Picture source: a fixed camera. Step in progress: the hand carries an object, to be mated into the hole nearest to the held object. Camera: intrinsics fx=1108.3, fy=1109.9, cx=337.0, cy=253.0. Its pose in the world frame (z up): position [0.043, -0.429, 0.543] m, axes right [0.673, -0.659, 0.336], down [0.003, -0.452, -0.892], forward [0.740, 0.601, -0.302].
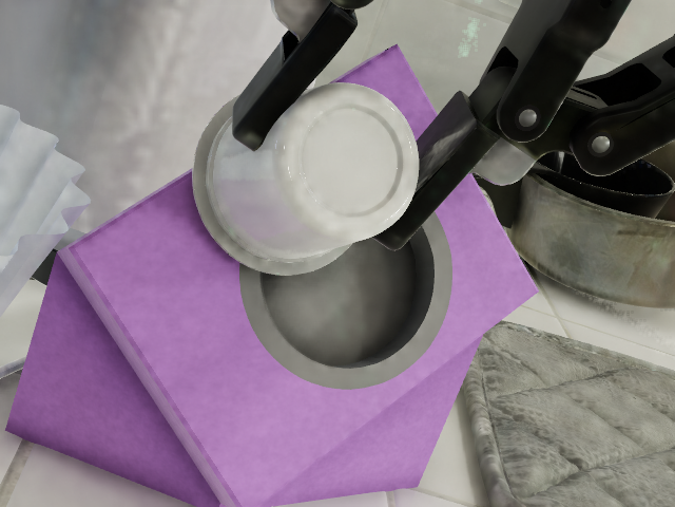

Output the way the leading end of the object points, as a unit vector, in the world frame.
[0.43, 0.79, -0.44]

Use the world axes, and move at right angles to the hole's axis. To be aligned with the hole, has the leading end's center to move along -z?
Yes

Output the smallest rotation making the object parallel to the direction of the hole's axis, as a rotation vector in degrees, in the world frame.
[0, 0, -1]

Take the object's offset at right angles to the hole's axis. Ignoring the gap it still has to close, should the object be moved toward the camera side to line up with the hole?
No

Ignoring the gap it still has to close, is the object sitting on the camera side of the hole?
Yes
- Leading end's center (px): (284, 180)
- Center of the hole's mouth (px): (350, 273)
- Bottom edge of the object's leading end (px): (301, 273)
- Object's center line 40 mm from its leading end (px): (343, 162)
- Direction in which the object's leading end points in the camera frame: [-0.38, 0.04, 0.93]
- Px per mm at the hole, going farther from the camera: 3.5
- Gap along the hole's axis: 1.2 mm
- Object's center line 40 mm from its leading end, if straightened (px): (340, 161)
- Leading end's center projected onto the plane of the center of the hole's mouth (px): (282, 180)
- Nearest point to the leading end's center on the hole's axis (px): (351, 273)
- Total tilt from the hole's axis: 1°
